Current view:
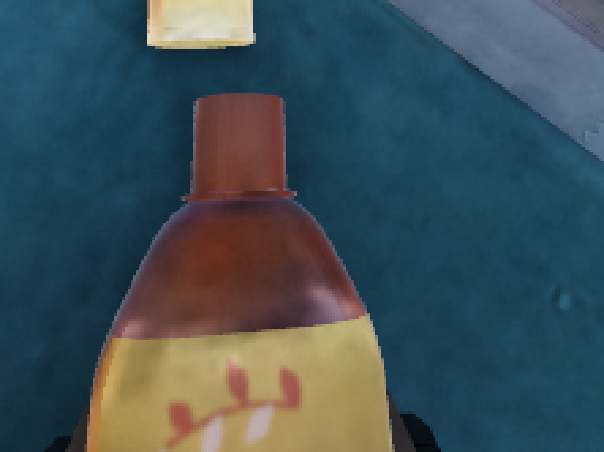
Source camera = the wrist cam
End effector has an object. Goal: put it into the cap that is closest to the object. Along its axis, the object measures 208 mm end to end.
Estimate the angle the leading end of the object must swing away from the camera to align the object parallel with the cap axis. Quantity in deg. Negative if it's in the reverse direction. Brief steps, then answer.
If it were straight, the object would be seen about 91° from end-on
It's seen about 80° from end-on
Its rear end leans 91 - 80 = 11° towards the camera, so its leading end points away from the camera
Answer: -11
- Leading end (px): x=239, y=101
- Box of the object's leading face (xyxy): [194, 92, 283, 108]
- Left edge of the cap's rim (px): x=156, y=44
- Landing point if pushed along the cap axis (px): x=238, y=41
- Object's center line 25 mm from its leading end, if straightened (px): x=240, y=198
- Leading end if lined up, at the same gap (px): x=201, y=102
